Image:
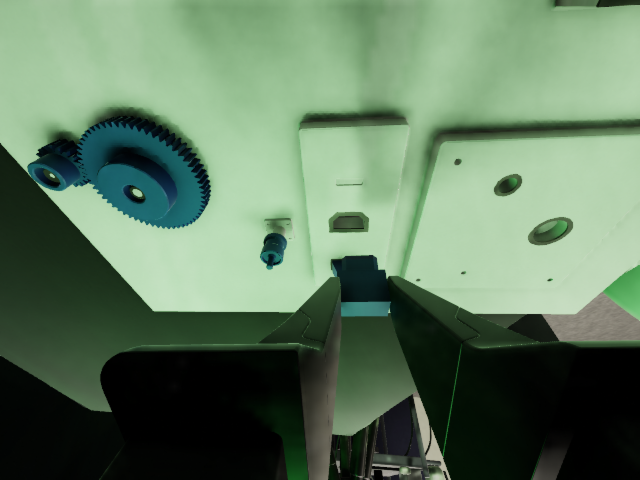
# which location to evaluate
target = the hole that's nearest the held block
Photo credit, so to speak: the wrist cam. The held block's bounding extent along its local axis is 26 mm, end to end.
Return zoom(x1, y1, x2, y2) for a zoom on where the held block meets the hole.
zoom(280, 170, 440, 330)
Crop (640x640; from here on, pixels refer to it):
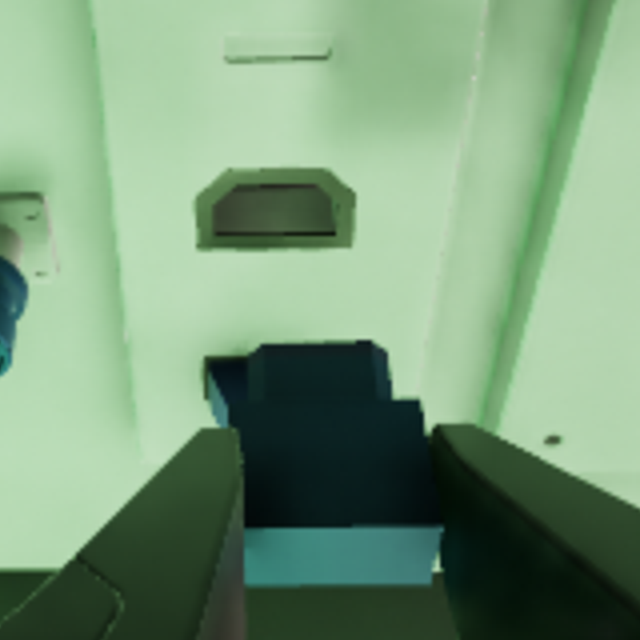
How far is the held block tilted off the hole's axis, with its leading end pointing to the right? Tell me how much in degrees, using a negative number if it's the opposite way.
0
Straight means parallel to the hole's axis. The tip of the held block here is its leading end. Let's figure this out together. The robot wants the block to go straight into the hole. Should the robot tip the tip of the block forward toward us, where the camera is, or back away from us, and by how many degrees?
Back away from us, 3 degrees.
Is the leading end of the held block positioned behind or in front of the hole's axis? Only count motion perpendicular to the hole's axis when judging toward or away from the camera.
In front
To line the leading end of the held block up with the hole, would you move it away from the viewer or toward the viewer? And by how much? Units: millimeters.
2.6 mm away
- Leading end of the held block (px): (316, 362)
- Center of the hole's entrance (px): (275, 210)
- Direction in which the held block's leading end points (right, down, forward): [0.04, -0.72, 0.70]
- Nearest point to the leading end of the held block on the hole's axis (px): (287, 378)
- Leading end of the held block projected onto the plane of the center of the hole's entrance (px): (299, 194)
